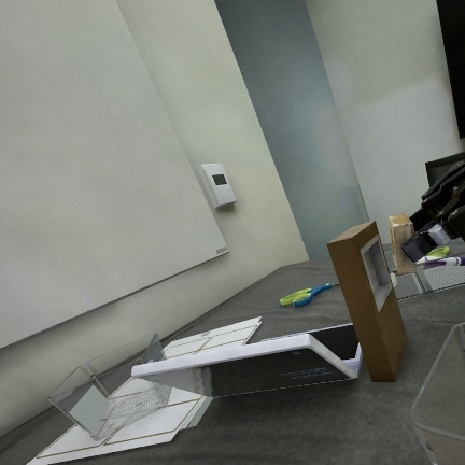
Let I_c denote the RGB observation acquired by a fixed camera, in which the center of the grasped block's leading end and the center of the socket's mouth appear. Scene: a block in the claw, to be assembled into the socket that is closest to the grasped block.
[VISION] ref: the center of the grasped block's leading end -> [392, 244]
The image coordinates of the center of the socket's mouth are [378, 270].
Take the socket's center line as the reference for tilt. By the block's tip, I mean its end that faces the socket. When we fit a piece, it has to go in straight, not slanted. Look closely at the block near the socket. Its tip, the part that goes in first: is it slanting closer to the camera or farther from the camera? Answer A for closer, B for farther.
A
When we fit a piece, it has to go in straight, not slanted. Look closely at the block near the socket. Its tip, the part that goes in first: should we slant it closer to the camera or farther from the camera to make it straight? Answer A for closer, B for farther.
B
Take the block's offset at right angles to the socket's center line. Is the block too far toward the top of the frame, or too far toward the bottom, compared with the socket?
Too far toward the top
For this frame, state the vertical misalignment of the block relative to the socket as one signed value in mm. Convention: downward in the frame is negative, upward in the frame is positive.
+24.0 mm
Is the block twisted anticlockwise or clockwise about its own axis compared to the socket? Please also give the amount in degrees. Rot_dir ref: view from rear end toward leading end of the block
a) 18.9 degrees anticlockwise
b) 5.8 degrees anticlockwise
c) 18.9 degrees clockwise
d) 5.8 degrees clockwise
b
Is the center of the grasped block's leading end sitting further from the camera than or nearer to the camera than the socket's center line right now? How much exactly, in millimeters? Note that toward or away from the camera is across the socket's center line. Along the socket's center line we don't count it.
Can't tell exactly from this view: somewhere between 0.0 mm and 15.0 mm further. A closer look or another angle would help.
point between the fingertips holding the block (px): [402, 247]
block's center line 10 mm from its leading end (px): [402, 242]
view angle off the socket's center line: 70.8 degrees
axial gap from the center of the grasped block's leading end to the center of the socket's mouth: 18.4 mm
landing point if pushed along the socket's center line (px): [376, 247]
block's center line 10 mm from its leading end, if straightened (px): [402, 242]
